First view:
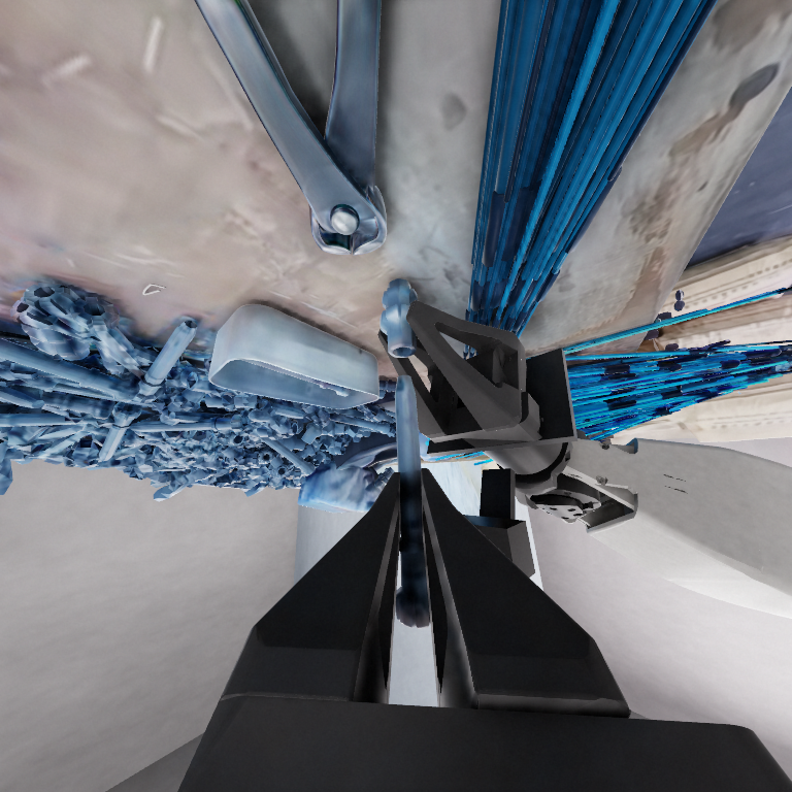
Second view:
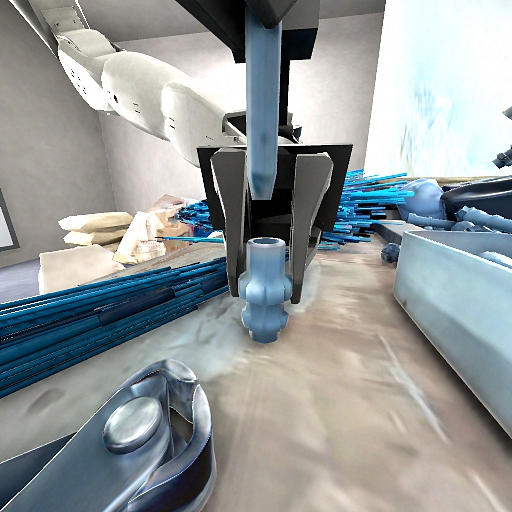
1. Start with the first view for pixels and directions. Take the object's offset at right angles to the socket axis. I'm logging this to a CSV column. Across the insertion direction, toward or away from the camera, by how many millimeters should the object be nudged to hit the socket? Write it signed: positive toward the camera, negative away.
-2.4
